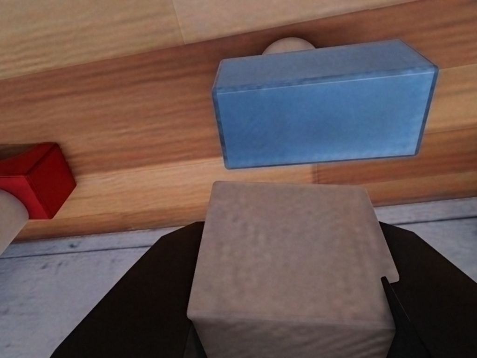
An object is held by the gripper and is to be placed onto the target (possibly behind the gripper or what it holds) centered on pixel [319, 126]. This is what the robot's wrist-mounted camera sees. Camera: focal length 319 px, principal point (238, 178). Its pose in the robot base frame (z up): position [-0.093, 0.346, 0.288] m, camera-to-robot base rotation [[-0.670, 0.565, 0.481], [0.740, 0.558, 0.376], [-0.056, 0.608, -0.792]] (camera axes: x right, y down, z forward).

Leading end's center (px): (282, 232)
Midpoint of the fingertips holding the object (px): (283, 261)
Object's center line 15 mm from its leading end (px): (285, 291)
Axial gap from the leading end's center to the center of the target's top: 34.0 mm
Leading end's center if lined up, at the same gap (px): (343, 204)
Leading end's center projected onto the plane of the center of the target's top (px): (276, 150)
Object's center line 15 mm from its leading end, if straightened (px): (286, 291)

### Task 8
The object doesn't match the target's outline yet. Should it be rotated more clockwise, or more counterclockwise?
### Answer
It should be rotated more counterclockwise.

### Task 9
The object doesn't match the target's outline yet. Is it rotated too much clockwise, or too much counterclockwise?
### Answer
It's rotated too much clockwise.

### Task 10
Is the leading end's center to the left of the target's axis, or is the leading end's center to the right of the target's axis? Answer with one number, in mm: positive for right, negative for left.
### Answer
-13.7

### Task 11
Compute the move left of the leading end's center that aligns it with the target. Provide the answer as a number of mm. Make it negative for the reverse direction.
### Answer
-13.7

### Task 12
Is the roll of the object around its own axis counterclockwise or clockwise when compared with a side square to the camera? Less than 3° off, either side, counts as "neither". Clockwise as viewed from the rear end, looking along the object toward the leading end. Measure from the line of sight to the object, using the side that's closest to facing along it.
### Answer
Clockwise

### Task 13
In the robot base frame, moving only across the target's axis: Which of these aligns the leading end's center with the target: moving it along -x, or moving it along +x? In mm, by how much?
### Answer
-x, 14.6 mm

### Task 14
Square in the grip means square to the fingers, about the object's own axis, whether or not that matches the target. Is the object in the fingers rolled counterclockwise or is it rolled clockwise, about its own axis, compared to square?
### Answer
Clockwise

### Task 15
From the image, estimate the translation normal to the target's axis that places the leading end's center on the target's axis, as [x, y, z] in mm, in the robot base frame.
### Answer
[-14.6, 2.8, 0.0]

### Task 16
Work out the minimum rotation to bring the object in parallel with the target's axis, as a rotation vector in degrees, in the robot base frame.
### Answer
[0, -1, 0]

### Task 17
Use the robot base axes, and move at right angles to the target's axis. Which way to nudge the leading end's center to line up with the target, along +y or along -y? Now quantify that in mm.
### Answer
+y, 2.8 mm

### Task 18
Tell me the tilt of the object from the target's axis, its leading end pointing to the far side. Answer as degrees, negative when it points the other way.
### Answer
-1

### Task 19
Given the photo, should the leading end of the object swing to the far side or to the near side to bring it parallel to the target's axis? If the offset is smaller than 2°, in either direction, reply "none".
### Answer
none

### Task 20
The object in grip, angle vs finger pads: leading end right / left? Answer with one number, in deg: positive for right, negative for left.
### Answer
0

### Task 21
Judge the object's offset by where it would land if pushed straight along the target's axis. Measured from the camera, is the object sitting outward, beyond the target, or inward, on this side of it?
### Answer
Outward

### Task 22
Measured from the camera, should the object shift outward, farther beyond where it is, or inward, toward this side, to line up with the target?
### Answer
Inward

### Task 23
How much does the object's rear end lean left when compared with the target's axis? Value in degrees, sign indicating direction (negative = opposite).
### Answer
1
